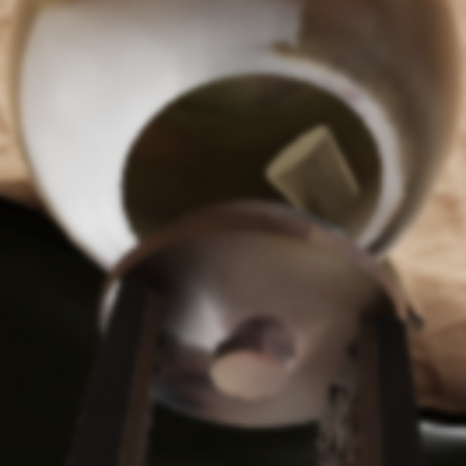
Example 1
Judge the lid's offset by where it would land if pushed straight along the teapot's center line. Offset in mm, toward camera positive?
-14.7 mm
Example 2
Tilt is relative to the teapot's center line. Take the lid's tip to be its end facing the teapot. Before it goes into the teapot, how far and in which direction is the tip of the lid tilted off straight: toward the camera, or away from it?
4° toward the camera
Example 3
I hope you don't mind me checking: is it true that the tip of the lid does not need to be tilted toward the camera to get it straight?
Yes
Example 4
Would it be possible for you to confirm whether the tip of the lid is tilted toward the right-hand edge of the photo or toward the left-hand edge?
It is tilted toward the right-hand edge.
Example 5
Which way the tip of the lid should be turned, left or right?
It should be turned to the left.
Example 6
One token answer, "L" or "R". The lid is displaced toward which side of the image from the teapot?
L
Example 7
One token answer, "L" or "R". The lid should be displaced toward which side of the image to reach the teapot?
R
